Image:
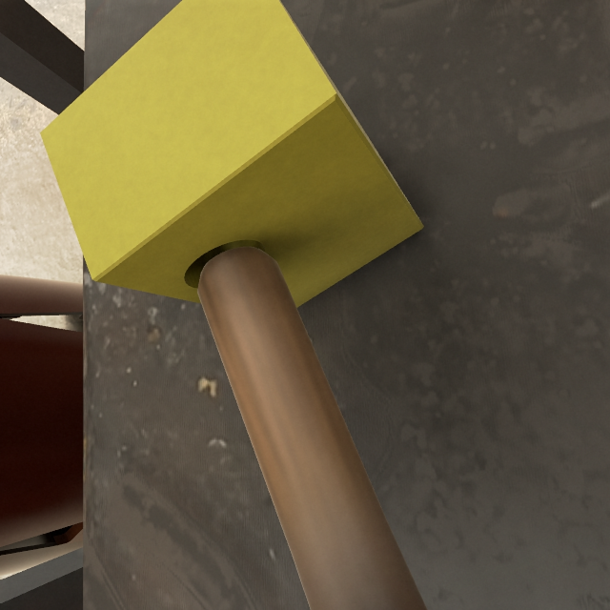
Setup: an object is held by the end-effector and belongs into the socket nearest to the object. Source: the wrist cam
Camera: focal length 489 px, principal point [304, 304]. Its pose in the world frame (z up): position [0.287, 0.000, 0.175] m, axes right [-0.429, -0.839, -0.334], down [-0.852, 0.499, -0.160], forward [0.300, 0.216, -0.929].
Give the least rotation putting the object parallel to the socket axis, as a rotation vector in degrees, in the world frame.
[0, -5, 2]

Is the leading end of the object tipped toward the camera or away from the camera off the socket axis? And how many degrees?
away, 4°

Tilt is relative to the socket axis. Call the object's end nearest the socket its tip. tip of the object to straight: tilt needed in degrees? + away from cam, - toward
-4°
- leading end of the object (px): [232, 264]
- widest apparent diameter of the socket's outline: 86 px
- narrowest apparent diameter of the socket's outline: 38 px

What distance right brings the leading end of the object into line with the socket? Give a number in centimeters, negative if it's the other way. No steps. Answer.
-0.18

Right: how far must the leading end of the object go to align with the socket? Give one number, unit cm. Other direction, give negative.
-0.18
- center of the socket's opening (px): [225, 265]

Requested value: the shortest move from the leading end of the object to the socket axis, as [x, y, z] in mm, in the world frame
[0.0, 2.1, -0.5]
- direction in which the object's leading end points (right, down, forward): [-0.37, -0.85, 0.37]

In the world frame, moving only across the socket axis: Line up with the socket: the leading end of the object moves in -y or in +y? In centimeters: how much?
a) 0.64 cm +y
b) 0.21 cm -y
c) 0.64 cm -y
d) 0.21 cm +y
d
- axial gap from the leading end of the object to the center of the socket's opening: 0.12 cm
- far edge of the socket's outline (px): [233, 281]

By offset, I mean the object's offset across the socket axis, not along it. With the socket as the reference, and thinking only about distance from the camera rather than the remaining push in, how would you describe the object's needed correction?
Further from the camera

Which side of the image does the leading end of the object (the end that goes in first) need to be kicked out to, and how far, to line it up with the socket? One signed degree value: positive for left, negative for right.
3°

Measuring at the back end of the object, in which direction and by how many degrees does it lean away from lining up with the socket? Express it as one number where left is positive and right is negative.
+3°
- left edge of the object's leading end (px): [199, 277]
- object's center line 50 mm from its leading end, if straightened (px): [316, 443]
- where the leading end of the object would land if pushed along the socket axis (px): [231, 260]
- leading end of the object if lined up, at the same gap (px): [227, 269]
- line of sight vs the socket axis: 64°
